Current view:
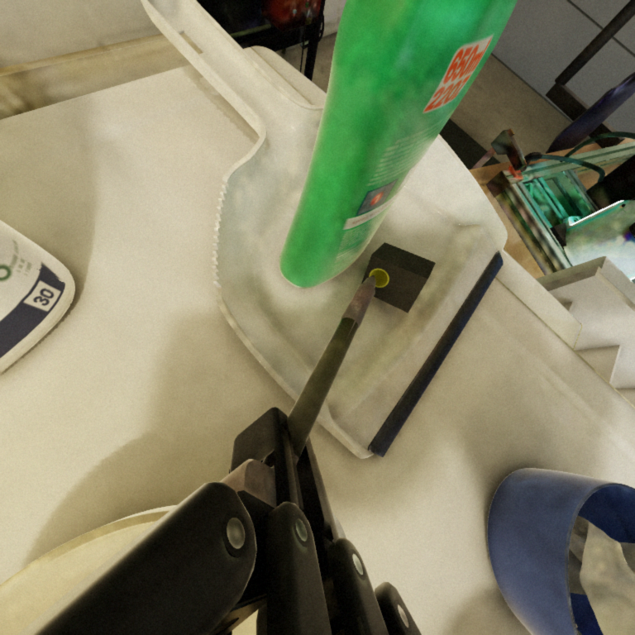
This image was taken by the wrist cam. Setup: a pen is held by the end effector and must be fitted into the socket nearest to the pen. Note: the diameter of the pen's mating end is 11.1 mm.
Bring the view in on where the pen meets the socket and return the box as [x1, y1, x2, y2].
[310, 230, 410, 330]
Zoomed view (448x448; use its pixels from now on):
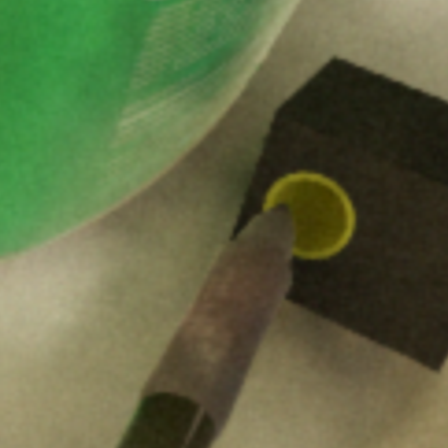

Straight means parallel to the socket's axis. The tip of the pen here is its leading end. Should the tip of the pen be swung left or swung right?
It should be swung right.

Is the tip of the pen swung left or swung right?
It's swung left.

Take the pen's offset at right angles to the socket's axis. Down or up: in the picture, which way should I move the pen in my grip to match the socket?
down

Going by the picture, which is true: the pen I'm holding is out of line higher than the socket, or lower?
higher

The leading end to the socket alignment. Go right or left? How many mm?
1.6 mm right

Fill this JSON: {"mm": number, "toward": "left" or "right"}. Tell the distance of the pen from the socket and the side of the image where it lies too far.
{"mm": 1.6, "toward": "left"}

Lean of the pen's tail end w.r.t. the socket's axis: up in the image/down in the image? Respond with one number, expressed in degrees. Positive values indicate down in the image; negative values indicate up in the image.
+7.2

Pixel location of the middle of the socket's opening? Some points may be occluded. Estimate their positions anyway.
(307, 216)

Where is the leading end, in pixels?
(282, 210)

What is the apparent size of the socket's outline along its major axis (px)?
79

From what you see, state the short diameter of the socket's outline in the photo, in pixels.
70

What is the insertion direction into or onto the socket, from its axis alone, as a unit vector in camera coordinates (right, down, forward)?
[0.52, -0.52, 0.68]

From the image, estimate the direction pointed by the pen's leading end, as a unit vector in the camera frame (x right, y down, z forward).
[0.42, -0.64, 0.64]

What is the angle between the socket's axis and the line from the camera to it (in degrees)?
30.3

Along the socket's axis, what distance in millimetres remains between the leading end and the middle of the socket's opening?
8.7 mm

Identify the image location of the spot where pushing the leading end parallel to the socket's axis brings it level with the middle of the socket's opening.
(302, 187)
